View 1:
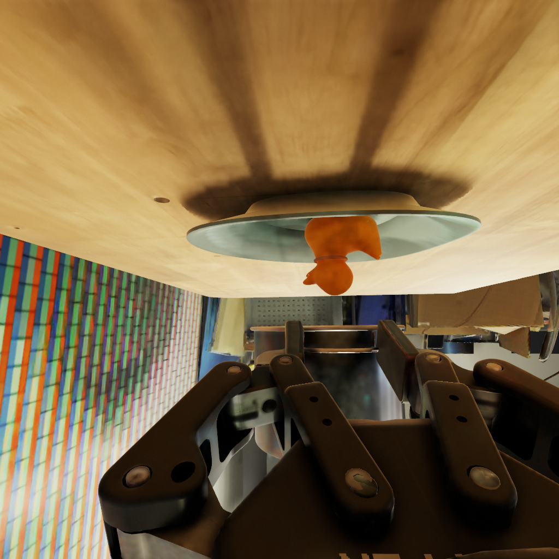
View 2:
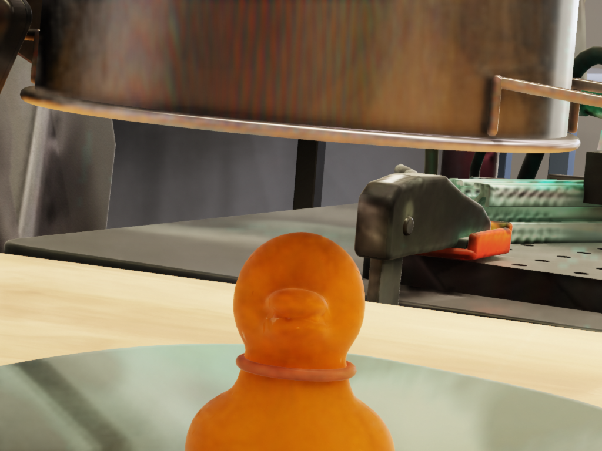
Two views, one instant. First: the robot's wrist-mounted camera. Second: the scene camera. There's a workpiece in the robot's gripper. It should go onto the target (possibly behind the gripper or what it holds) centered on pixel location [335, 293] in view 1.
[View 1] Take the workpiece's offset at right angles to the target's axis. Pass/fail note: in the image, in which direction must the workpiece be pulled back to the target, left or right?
Right

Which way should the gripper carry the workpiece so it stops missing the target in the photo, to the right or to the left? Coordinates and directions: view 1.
It should carry it to the right.
